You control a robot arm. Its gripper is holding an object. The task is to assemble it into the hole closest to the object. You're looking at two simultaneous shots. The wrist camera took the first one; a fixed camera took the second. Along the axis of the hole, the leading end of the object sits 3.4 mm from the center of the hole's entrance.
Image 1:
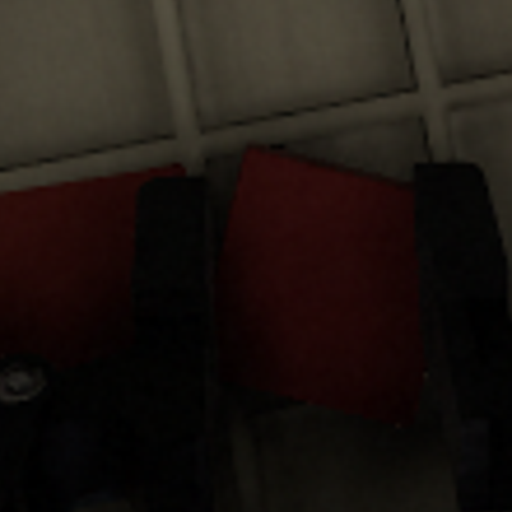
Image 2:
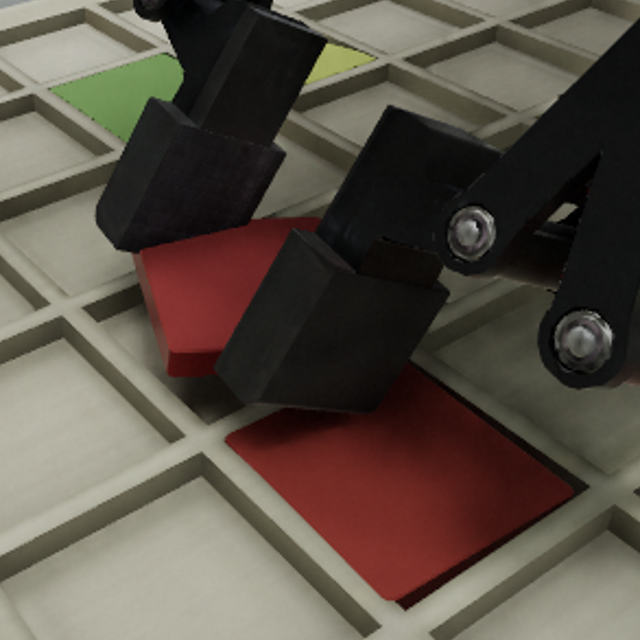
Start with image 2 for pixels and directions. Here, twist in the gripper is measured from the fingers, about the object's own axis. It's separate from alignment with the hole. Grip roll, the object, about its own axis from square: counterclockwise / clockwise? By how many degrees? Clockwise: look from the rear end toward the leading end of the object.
17 deg clockwise
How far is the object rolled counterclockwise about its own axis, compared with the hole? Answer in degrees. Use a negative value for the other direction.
-25
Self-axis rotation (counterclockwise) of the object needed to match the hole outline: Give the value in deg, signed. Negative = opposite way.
+25
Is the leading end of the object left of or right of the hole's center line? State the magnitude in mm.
2.7 mm right
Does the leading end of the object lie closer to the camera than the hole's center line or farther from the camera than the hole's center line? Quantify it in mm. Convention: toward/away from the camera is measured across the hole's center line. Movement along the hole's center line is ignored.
0.1 mm closer
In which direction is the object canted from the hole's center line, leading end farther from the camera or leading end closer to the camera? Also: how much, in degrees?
0 deg
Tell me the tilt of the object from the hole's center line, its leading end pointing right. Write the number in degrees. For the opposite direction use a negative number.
-6
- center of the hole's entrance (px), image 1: (335, 250)
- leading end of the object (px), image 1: (326, 277)
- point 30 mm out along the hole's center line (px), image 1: (370, 319)
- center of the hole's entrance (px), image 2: (226, 322)
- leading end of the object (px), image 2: (248, 302)
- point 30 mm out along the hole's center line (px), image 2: (232, 107)
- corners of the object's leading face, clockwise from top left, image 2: (128, 245), (316, 239), (386, 366), (167, 377)
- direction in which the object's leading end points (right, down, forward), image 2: [-0.05, 0.86, 0.51]
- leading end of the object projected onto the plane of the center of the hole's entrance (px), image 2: (248, 323)
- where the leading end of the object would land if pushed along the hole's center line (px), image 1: (323, 270)
